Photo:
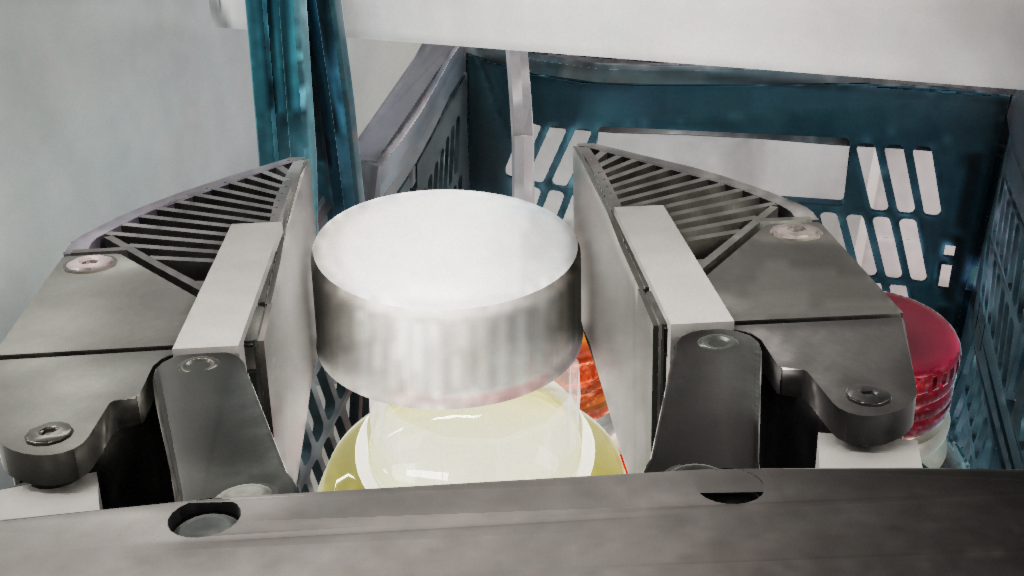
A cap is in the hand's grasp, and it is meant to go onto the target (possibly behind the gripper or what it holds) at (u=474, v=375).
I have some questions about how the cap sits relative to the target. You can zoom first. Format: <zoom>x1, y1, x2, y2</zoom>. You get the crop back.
<zoom>190, 126, 640, 576</zoom>
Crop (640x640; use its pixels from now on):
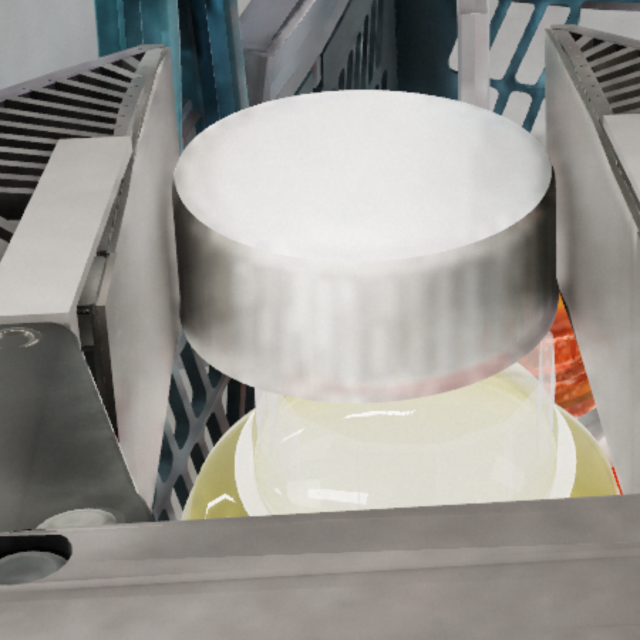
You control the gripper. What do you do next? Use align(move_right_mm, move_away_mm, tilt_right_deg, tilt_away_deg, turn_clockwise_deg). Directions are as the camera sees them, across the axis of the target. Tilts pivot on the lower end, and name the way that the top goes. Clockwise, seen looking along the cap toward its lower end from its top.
align(3.7, 5.8, 0, -6, 0)
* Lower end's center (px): (369, 299)
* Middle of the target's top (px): (404, 354)
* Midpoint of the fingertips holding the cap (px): (364, 147)
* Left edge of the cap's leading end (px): (177, 304)
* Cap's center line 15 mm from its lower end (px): (365, 170)
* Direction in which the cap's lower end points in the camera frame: [0.00, 0.89, 0.46]
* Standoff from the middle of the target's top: 11.7 mm
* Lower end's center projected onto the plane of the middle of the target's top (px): (371, 387)
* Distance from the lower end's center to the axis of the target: 6.9 mm
